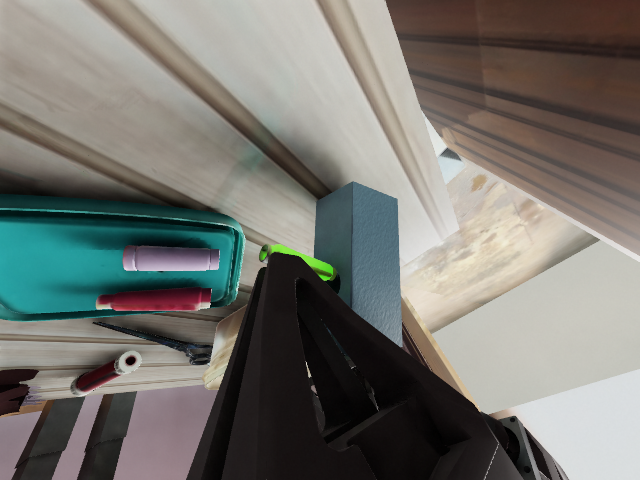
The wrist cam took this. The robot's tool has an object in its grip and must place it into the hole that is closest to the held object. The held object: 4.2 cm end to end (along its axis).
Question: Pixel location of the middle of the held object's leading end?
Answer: [332, 274]
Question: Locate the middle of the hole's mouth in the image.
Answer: [332, 283]
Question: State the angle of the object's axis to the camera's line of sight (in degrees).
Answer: 46
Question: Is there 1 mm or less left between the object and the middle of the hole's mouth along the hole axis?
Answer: yes
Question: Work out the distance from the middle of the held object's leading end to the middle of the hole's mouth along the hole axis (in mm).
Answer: 1
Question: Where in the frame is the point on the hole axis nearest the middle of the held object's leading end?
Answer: [330, 283]
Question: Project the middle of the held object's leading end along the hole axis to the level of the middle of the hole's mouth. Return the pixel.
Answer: [333, 274]
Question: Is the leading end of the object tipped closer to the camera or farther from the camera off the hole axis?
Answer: farther
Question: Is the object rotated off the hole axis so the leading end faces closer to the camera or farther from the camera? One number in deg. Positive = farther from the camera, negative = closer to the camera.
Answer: 8
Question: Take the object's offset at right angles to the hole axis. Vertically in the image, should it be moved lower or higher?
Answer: Lower
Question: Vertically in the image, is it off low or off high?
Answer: High
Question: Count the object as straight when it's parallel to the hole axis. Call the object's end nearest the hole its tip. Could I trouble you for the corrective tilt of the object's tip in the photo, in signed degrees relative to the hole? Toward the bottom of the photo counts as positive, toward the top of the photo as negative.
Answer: -10°
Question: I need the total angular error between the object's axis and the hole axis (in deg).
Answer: 13
